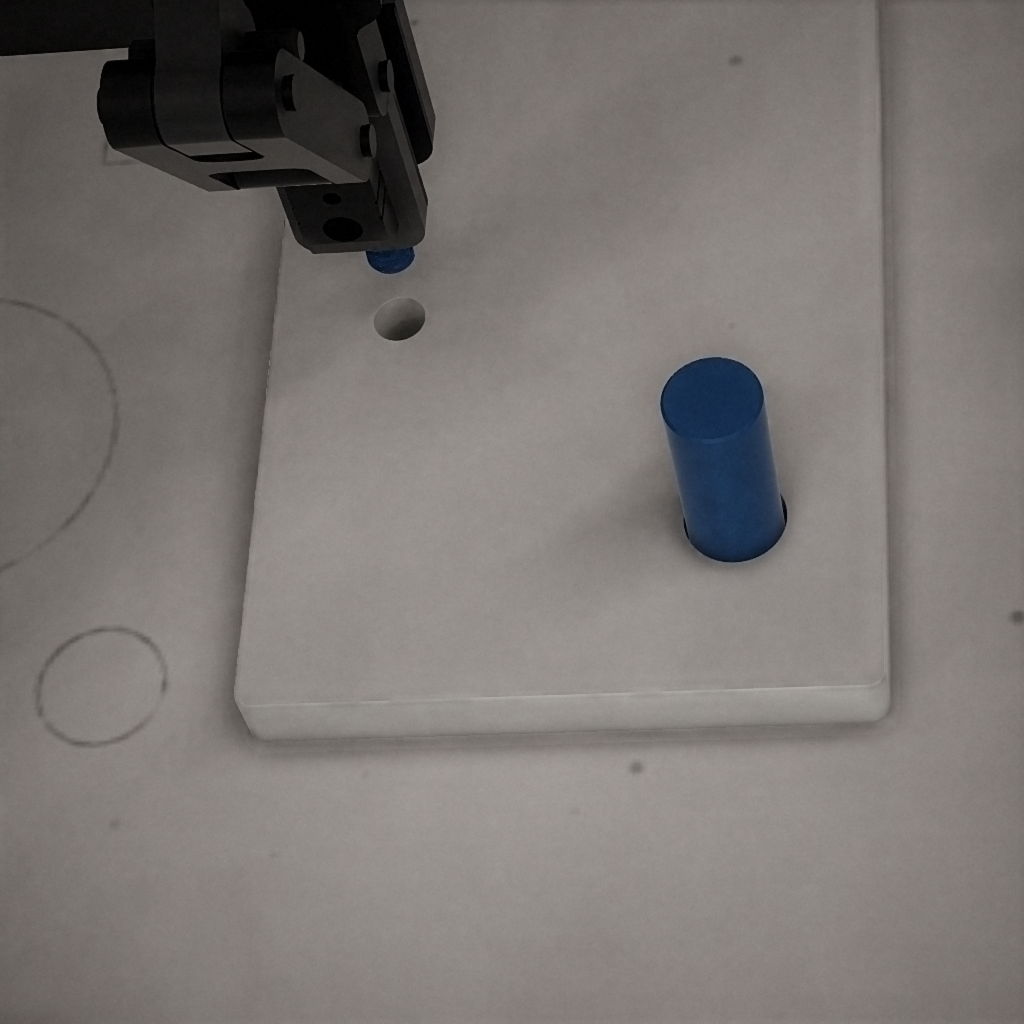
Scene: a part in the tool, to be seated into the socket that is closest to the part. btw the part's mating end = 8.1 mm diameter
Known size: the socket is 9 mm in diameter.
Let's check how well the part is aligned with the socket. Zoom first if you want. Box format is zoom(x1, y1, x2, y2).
zoom(300, 200, 480, 380)
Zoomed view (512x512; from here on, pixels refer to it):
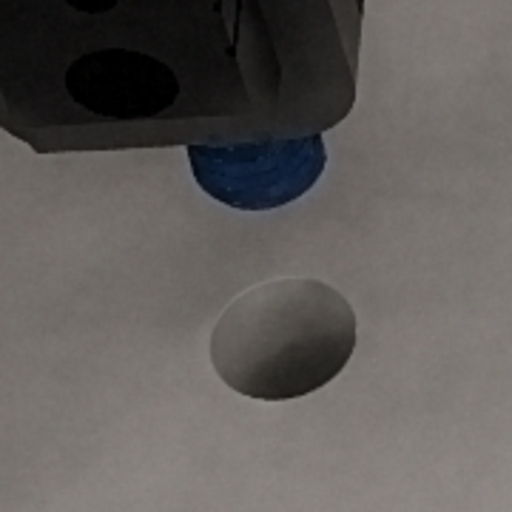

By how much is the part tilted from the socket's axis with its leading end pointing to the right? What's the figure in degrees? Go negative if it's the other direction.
-2

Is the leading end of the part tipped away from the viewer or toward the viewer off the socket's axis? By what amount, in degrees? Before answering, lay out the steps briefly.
Leading end at [259, 162]
10 mm back along its center line: [230, 54]
If it were straight, that would be at [227, 63]
The difference has a component of 7.7 px away from the viewer
At about 13.14 px/mm, that's 7.7 / 13.14 = 0.6 mm
Its top leans asin(0.6 / 10) = 3° that way, so its leading end points toward the viewer
=> 3° toward

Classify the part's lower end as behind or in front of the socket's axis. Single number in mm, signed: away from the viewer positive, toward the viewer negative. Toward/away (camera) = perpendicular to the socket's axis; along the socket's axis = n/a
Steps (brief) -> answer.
Leading end at [259, 162], socket at [282, 336]
Gap along the axis ≈ 9.8 mm
Pushed straight in, it lands at [289, 255]
Its miss has a component of 75.1 px away from the viewer
Scale that way ≈ 13.02 px/mm
Offset = 75.1 / 13.02 = 5.8 mm
=> +5.8

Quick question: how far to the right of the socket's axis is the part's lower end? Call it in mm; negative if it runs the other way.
+2.0

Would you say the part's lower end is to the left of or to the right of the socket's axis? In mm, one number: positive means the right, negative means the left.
+2.0
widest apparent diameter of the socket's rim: 147 px
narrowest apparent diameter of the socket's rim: 117 px
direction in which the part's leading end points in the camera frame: [0.14, 0.58, 0.80]
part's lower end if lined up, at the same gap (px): [251, 244]
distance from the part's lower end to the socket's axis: 6.1 mm
